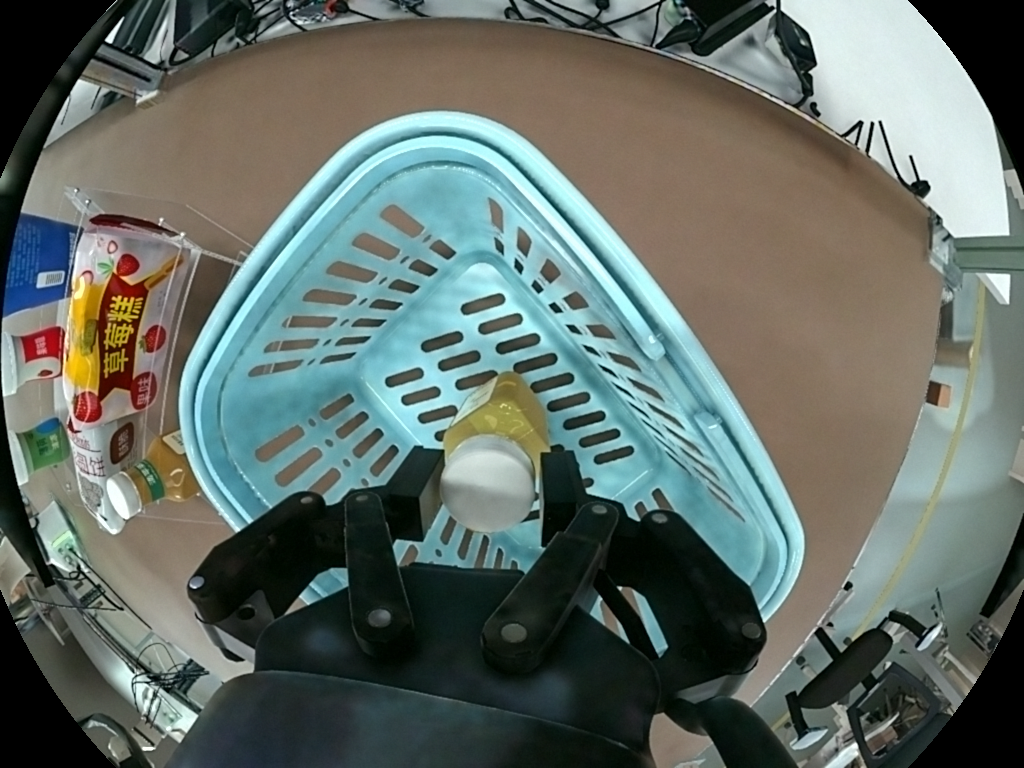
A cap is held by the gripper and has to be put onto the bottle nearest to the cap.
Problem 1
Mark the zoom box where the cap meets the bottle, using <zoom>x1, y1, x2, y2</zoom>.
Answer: <zoom>390, 360, 620, 590</zoom>
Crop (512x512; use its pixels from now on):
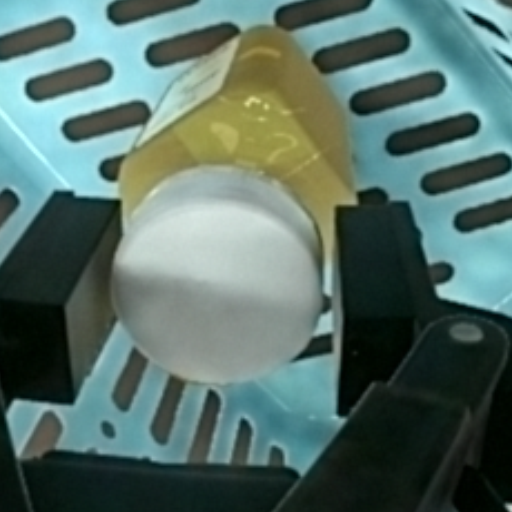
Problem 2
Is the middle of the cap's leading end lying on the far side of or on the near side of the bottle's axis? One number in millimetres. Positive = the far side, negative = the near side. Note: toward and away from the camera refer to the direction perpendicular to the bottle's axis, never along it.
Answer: -18.3
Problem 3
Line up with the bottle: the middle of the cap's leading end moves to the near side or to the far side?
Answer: far side
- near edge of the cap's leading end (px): x=244, y=166
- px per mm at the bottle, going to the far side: 4.1
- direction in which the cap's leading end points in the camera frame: [0.04, -0.21, 0.98]
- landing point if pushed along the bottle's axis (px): x=226, y=246
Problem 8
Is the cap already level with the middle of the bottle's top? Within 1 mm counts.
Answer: no
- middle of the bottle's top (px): x=208, y=322
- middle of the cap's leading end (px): x=223, y=257
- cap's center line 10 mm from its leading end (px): x=218, y=280
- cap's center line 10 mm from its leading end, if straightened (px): x=218, y=280
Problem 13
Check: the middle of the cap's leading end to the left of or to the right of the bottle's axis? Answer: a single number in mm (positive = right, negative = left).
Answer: +0.1
